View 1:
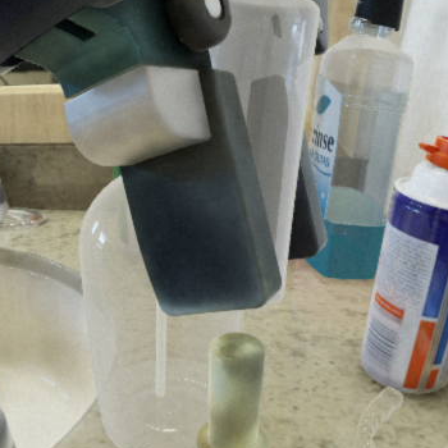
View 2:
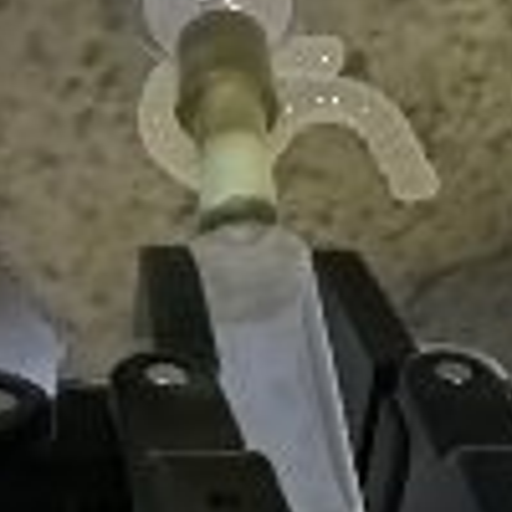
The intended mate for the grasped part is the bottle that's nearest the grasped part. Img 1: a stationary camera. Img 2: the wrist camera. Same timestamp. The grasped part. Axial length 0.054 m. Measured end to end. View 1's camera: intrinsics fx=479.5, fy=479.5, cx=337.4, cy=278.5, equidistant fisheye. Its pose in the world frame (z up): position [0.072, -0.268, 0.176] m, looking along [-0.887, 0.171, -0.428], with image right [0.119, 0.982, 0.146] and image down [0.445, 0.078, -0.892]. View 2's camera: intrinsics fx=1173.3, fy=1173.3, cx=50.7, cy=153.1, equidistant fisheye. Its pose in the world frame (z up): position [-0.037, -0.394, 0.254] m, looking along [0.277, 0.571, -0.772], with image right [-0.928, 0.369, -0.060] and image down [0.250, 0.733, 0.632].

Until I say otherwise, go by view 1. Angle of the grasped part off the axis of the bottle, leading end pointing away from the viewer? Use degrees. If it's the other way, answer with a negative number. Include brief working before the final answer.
If it were straight, the grasped part would be seen about 62° from end-on
It's seen about 66° from end-on
Its tail end leans 66 - 62 = 4° away from the viewer, so its leading end points toward the viewer
Final answer: -4
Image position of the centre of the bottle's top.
[237, 345]
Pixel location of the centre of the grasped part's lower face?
[231, 288]
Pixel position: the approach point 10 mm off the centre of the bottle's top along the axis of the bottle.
[239, 303]
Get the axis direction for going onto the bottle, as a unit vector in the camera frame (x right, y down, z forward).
[-0.15, 0.89, 0.43]
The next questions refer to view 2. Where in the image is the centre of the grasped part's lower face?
[241, 275]
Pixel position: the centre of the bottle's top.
[240, 223]
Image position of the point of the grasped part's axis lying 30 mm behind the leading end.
[268, 435]
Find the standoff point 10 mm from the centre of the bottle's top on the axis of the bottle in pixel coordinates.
[244, 268]
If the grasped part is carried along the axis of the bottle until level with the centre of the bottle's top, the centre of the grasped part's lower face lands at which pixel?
[236, 215]
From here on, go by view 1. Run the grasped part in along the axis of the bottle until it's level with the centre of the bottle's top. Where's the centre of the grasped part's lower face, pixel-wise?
[228, 344]
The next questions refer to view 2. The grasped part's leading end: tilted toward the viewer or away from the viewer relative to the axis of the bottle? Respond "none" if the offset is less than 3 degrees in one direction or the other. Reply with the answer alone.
none
